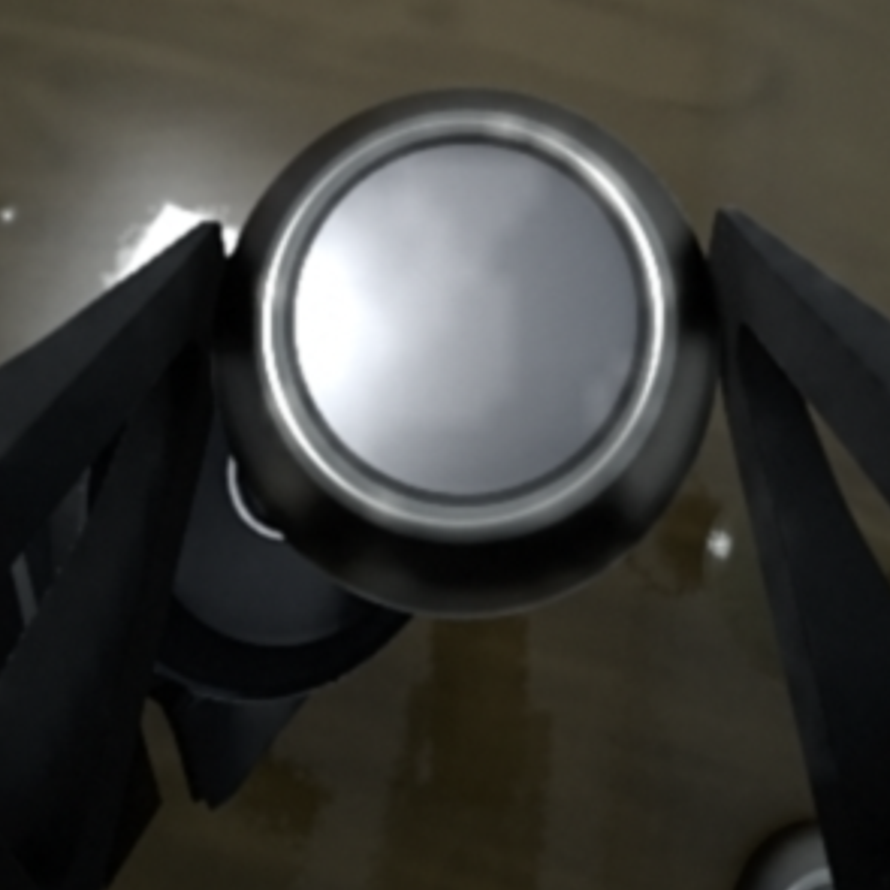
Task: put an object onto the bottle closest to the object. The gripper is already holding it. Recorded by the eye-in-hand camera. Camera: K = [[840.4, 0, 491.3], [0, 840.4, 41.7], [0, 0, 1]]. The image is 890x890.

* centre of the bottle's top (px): (274, 465)
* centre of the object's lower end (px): (467, 323)
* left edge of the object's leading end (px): (222, 322)
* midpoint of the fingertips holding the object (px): (467, 251)
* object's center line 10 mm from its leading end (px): (467, 305)
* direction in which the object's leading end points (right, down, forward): [-0.02, 0.51, 0.86]
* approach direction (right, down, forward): [-0.01, 0.44, 0.90]
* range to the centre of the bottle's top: 14.9 cm
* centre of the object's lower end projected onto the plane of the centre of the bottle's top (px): (469, 348)
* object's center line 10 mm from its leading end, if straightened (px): (466, 311)
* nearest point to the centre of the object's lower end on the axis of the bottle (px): (220, 468)
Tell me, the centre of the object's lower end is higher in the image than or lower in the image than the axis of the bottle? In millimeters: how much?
17 mm higher
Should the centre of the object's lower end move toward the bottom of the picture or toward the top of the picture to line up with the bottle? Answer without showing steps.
down
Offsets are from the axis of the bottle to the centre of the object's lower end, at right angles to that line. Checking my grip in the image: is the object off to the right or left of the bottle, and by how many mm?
Right, 30 mm
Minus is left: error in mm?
30 mm
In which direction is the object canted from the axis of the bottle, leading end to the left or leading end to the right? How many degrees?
0.4° left
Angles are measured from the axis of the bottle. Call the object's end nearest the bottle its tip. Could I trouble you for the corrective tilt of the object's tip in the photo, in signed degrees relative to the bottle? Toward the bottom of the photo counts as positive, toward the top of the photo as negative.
-4.5°
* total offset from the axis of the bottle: 34 mm
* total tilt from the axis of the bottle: 4.5°
